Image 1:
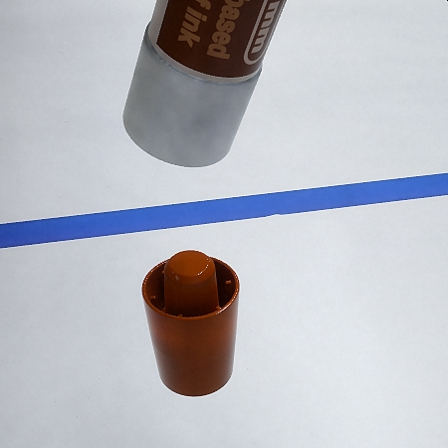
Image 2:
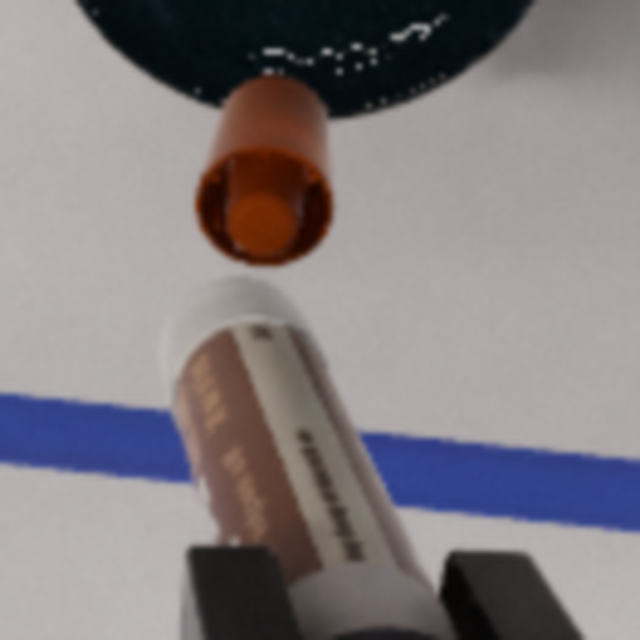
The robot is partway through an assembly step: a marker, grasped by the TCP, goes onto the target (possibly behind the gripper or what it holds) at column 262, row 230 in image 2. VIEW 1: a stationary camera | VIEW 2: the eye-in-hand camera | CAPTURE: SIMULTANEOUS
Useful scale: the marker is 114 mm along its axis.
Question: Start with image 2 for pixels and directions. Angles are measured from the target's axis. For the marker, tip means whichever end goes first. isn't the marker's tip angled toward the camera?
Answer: no
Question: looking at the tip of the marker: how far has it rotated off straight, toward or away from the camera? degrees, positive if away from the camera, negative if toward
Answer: +16.8°
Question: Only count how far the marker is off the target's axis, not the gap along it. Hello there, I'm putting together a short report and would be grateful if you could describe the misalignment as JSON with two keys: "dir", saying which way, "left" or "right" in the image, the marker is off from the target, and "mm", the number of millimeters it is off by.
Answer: {"dir": "left", "mm": 1.8}
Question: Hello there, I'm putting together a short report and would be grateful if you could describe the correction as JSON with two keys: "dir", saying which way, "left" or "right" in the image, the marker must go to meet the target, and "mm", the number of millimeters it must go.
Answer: {"dir": "right", "mm": 1.8}
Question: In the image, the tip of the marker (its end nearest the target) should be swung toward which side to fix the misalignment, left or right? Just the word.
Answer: right
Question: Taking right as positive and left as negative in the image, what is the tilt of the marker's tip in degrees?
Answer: -8.8°
